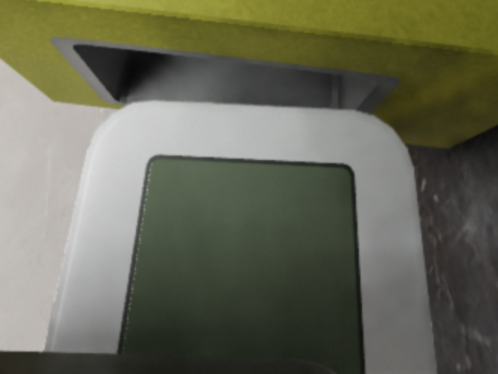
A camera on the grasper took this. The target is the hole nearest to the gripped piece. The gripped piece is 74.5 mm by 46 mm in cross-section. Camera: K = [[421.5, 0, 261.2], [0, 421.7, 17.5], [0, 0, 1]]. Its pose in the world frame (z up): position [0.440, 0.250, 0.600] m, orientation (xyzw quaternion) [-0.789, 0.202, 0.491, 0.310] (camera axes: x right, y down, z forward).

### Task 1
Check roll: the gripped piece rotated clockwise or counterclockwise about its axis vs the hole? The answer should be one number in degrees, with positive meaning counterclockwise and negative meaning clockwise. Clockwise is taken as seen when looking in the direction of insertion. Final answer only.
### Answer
0
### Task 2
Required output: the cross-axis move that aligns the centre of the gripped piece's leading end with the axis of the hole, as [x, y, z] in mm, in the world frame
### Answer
[-1.4, 0.4, 8.4]
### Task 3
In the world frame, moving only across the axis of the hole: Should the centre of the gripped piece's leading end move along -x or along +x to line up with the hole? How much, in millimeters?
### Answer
-x, 1 mm
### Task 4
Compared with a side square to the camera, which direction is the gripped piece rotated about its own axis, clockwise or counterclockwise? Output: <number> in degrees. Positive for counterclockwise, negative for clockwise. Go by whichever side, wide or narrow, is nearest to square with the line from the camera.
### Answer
-1
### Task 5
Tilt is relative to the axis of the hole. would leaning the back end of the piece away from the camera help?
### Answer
no
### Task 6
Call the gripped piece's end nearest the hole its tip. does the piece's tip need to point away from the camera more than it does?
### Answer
yes
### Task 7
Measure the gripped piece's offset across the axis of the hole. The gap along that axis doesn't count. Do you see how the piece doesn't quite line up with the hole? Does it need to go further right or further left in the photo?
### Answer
It needs to go further left.
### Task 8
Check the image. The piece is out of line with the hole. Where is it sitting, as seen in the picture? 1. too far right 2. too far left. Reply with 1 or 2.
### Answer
1
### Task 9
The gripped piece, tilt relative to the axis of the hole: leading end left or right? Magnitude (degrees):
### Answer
Left, 4°
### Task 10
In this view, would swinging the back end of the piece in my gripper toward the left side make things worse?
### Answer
No
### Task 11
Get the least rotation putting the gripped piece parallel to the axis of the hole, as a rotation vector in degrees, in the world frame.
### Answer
[-4, 1, 1]
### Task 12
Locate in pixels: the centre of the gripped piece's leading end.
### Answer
[252, 122]
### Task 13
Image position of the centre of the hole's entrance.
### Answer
[226, 92]
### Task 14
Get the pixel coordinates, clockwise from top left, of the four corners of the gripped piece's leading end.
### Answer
[126, 95], [380, 108], [341, 142], [160, 133]
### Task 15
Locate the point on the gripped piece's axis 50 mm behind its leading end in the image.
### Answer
[241, 341]
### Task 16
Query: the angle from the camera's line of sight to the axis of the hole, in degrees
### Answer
72°
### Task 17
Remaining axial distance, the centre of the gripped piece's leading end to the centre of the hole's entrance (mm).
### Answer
7 mm
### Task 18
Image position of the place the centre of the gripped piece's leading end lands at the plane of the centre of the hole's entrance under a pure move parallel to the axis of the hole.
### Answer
[255, 98]
